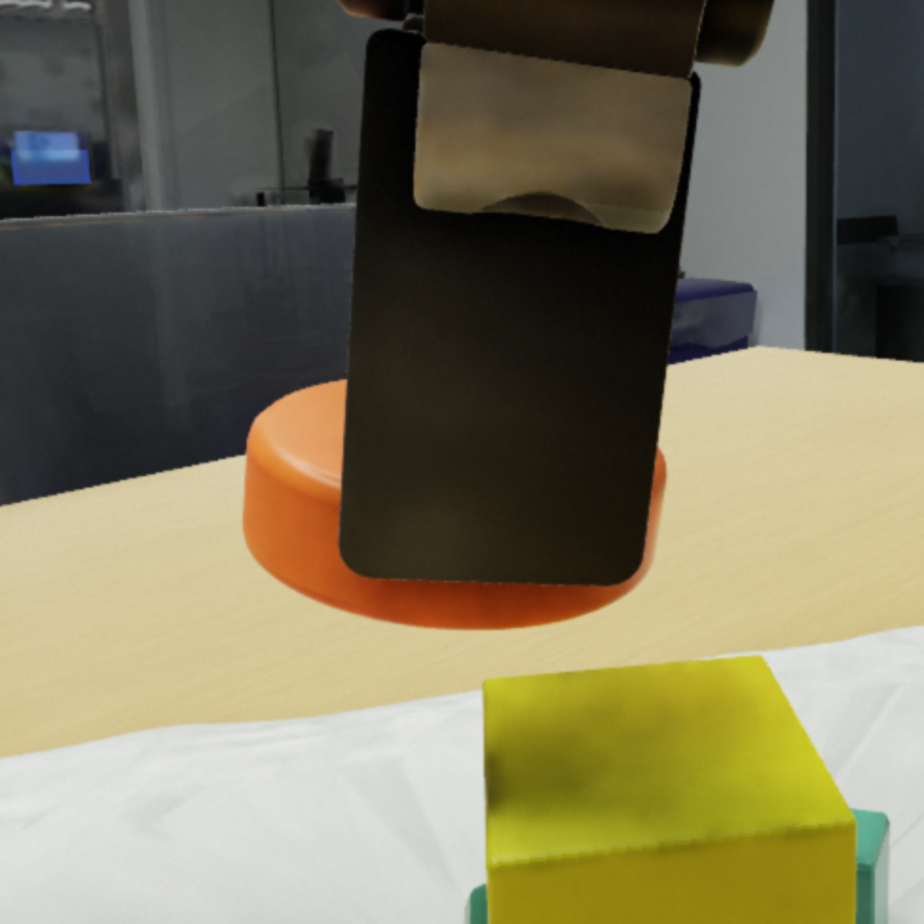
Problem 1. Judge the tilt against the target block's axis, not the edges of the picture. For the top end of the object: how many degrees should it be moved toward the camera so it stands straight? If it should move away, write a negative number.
-6.5°

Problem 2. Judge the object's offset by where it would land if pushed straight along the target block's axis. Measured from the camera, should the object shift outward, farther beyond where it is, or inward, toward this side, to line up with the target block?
Inward

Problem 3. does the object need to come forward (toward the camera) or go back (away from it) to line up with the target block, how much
forward, 6.1 mm

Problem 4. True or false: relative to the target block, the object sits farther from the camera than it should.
True

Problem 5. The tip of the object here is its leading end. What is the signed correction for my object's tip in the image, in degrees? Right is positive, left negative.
8.2°

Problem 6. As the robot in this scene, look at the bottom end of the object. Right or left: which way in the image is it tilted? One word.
left

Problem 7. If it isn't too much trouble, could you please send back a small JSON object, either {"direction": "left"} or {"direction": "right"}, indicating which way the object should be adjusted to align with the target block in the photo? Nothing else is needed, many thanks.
{"direction": "right"}

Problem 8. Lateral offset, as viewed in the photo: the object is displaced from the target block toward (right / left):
Left
